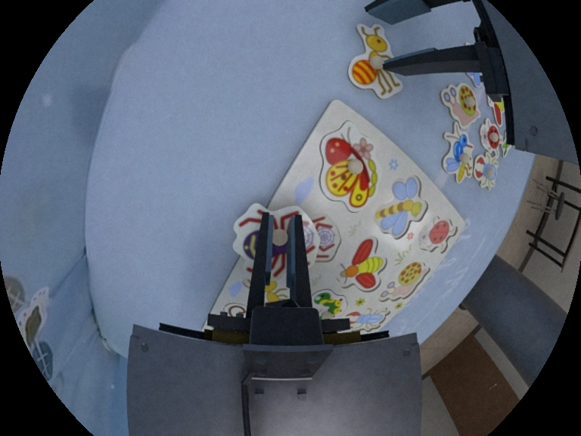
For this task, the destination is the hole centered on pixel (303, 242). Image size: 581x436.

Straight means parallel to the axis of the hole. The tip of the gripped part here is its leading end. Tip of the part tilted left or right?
Left

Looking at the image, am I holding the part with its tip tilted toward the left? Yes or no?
Yes

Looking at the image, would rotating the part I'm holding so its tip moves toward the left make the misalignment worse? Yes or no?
Yes

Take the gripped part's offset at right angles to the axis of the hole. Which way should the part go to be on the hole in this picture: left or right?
right

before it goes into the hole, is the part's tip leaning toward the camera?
no

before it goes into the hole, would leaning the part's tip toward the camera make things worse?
no

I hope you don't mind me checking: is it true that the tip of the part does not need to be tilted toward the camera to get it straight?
No

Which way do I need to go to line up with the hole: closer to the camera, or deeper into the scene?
Deeper into the scene.
